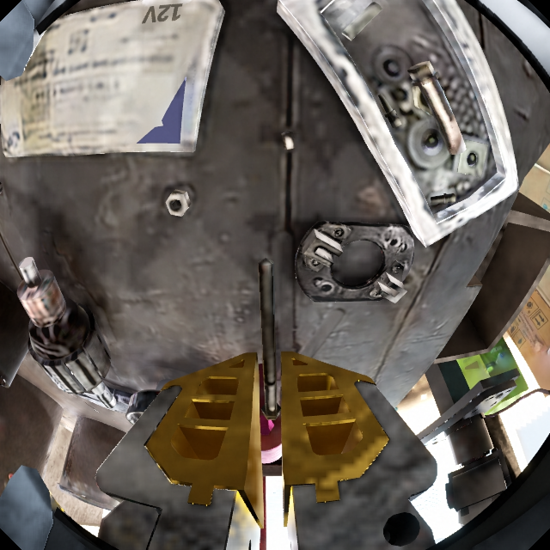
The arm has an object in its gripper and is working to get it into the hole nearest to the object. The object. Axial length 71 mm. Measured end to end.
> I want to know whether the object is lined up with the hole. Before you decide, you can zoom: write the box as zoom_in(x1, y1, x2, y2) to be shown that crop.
zoom_in(220, 350, 320, 450)
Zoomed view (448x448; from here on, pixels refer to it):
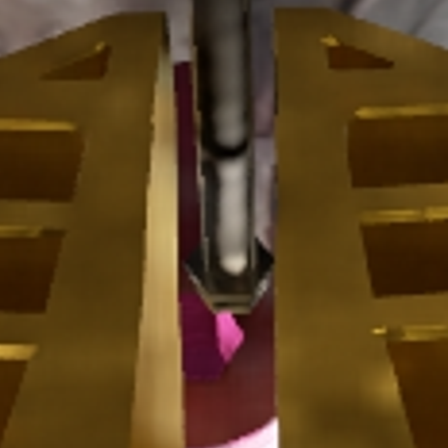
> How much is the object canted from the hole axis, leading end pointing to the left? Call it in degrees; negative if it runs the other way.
0
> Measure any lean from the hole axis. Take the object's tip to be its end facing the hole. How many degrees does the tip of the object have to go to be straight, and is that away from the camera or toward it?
16°, away from the camera
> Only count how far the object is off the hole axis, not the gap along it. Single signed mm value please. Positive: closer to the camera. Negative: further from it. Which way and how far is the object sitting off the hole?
-1
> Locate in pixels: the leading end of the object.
[231, 289]
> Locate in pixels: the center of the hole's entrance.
[189, 335]
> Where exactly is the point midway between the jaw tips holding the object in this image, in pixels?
[222, 43]
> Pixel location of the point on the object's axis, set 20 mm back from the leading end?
[225, 154]
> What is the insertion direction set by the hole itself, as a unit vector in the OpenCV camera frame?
[-0.01, 0.79, 0.62]
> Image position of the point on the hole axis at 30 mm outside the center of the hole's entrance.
[177, 226]
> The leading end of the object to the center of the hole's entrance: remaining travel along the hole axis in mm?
10 mm
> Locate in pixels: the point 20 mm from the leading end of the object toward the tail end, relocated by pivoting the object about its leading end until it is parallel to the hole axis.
[230, 207]
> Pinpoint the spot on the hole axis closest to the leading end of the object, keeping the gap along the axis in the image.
[186, 304]
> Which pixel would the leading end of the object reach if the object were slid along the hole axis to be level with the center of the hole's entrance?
[231, 321]
